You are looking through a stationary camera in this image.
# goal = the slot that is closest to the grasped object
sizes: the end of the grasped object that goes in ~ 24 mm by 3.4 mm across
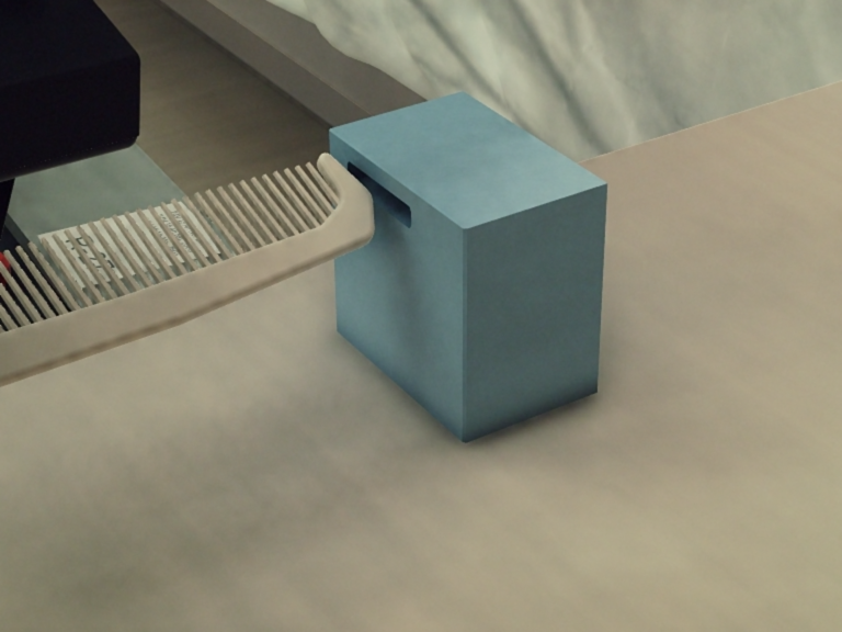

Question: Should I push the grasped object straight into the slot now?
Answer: No. Turn the grasped object 32 degrees counterclockwise, as seen from its rear end. Then slide it straight in.
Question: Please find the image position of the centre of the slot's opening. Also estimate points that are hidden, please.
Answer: x=378, y=194
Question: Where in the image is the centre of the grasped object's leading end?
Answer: x=368, y=195
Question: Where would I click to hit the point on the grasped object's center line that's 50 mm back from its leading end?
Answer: x=153, y=261
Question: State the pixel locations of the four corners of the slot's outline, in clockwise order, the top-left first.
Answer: x=347, y=159, x=411, y=207, x=411, y=230, x=347, y=181
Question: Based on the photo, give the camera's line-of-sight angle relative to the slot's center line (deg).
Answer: 63 degrees
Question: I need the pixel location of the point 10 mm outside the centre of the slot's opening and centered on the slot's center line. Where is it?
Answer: x=337, y=206
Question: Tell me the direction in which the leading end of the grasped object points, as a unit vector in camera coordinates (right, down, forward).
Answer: [0.84, -0.29, 0.45]
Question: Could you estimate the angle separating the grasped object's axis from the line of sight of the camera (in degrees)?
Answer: 64 degrees
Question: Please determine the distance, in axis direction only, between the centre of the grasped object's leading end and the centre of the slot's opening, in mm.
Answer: 2.3 mm
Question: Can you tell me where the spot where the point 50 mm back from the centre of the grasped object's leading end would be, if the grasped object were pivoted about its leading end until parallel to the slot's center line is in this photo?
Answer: x=153, y=260
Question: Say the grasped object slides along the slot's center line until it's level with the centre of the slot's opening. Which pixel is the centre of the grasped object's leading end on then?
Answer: x=378, y=192
